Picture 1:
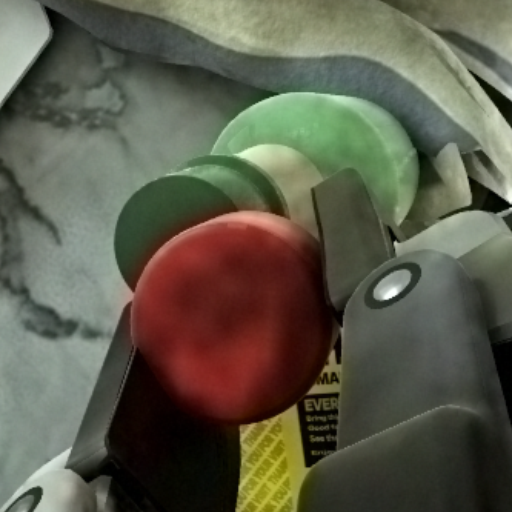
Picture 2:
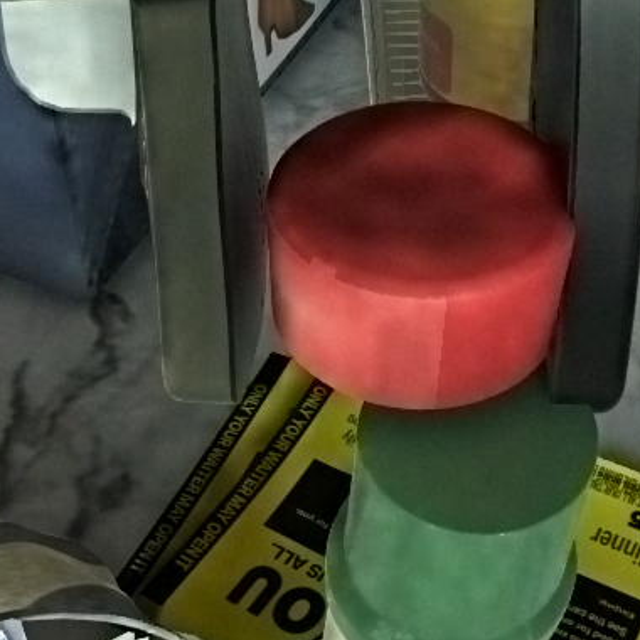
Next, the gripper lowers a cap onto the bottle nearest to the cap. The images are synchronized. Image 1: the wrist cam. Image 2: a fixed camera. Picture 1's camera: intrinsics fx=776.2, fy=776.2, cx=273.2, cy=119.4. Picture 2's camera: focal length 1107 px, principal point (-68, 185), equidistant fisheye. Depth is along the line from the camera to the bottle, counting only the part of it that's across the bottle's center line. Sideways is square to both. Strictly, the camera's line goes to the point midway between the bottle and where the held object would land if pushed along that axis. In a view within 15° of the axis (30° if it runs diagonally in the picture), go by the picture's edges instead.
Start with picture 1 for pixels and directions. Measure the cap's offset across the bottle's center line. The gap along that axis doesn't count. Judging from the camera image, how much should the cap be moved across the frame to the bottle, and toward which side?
11.4 mm toward the left
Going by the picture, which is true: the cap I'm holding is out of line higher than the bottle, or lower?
lower
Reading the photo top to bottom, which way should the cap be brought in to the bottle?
Toward the top
